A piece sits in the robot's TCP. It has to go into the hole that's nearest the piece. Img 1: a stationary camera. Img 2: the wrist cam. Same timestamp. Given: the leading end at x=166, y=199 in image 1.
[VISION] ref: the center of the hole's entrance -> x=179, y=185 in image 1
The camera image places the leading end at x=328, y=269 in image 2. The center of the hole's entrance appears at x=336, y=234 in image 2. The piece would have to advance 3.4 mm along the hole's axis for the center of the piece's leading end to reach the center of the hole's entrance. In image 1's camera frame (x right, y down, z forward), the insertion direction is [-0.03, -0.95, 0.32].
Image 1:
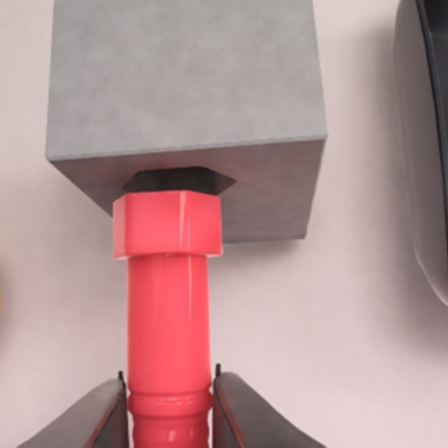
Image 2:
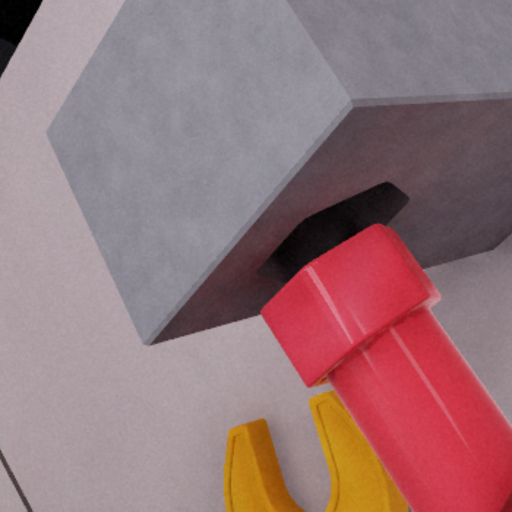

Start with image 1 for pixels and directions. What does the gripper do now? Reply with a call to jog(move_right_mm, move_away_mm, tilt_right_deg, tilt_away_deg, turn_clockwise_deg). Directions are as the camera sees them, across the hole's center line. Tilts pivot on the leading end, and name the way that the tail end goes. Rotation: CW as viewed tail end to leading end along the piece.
jog(2.6, 1.6, 0, -7, 0)
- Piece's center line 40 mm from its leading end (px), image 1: x=170, y=422
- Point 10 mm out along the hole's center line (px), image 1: x=180, y=235
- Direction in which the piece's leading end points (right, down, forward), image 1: [-0.03, -0.98, 0.21]
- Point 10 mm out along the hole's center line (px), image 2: x=375, y=300
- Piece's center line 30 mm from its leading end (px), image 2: x=470, y=479
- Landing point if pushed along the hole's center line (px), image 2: x=315, y=247
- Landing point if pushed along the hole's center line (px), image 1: x=165, y=182
